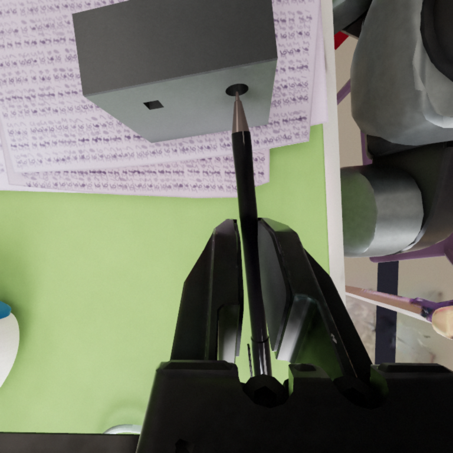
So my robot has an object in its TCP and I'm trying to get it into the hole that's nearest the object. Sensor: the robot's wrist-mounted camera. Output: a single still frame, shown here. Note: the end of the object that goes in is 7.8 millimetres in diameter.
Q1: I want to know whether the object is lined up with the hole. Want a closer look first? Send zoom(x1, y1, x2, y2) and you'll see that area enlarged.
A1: zoom(180, 30, 310, 160)
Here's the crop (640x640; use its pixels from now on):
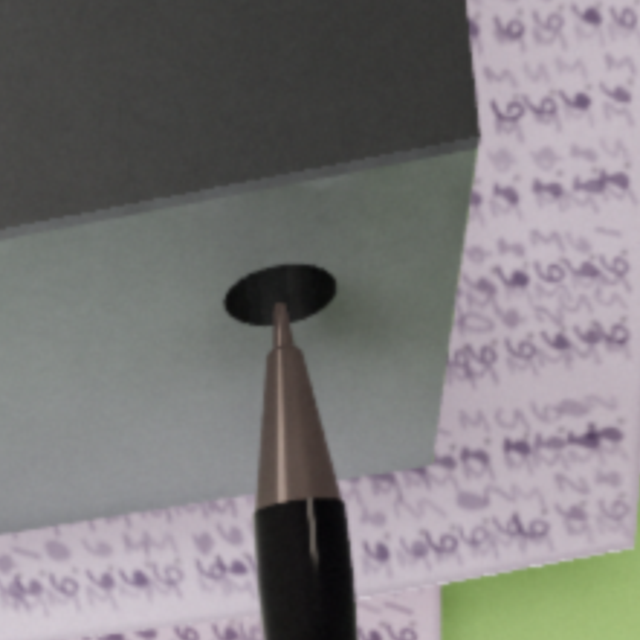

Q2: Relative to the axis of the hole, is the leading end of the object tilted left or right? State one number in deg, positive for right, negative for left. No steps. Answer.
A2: 1

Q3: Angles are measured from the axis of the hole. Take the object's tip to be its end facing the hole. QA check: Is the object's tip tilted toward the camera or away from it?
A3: The tip is tilted 8° toward the camera.

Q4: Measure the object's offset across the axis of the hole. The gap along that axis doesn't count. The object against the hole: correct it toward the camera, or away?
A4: away
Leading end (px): [279, 301]
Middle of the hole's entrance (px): [280, 296]
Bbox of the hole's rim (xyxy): [223, 263, 337, 326]
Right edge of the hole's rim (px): [337, 286]
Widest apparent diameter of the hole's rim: 115 px
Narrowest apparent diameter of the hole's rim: 59 px
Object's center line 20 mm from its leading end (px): [303, 559]
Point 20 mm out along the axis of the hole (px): [307, 540]
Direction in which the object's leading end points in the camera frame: [-0.11, -0.98, -0.17]
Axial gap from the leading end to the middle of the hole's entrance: 1.6 mm
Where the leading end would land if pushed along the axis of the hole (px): [277, 281]
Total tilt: 8 deg
